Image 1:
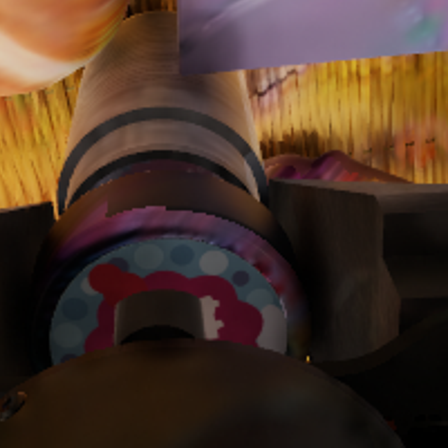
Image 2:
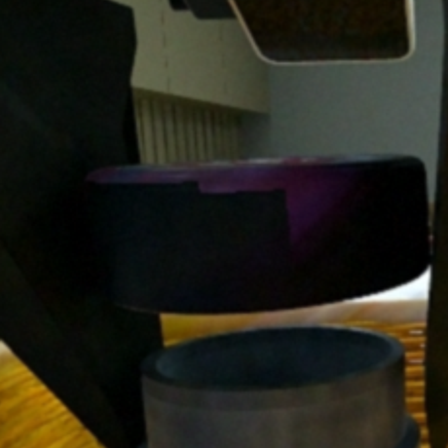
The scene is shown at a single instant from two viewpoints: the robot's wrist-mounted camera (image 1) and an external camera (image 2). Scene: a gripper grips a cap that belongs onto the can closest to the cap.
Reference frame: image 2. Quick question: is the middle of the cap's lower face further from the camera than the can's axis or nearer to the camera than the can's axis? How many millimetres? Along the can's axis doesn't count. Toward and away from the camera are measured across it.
Further, 3.2 mm
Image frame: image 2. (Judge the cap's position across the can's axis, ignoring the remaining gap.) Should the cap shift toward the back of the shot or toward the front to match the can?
Toward the front
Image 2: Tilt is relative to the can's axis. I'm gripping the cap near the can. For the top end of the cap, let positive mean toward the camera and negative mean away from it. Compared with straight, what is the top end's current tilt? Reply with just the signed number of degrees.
5
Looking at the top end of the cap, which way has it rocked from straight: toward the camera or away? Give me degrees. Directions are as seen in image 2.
Toward the camera, 5°
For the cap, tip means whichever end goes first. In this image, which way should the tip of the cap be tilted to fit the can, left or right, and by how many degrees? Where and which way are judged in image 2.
Left, 3 degrees
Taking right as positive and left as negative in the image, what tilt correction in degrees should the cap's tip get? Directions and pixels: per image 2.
-3°
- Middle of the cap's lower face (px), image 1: (166, 291)
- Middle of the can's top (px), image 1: (162, 241)
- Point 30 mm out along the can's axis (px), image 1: (162, 338)
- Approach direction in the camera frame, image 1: [-0.03, -0.53, 0.85]
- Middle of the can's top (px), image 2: (279, 351)
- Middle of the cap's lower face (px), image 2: (277, 272)
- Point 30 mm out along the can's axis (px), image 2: (268, 157)
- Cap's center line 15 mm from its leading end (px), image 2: (266, 176)
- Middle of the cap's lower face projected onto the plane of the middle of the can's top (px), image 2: (281, 346)
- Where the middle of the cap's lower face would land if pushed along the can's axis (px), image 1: (166, 254)
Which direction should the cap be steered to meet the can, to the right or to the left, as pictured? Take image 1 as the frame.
It should be steered to the left.
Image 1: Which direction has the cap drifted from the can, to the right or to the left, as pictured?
It has drifted to the right.
